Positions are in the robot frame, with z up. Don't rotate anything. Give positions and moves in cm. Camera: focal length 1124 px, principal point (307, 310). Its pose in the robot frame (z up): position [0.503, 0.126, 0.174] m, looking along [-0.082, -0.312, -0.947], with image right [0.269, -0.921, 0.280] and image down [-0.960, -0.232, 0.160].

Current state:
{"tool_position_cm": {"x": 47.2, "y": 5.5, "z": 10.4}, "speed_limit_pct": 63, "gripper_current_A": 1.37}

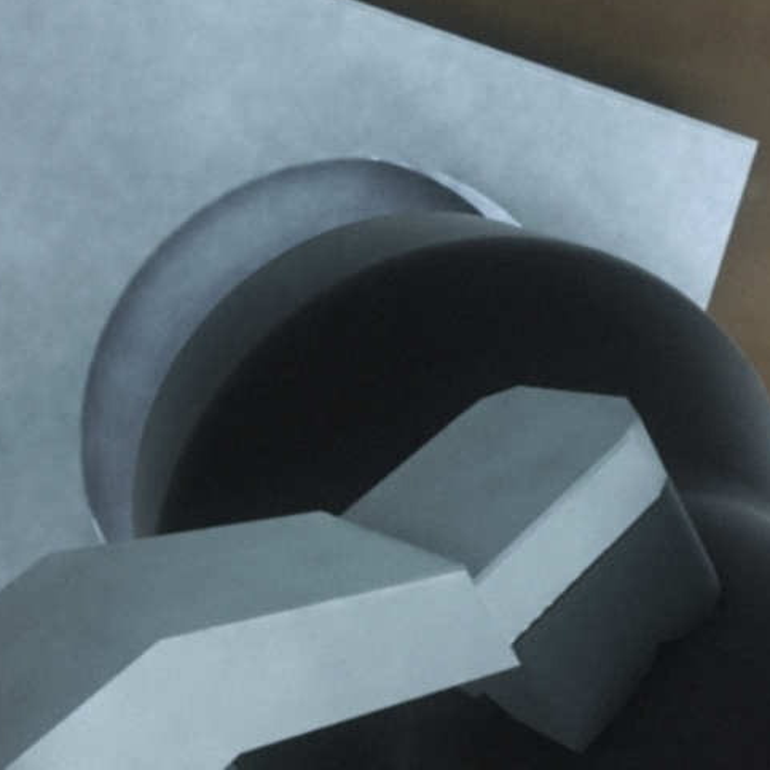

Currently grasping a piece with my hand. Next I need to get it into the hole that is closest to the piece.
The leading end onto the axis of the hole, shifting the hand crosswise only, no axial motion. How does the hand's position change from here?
{"x": 0.5, "y": 0.7, "z": 0.0}
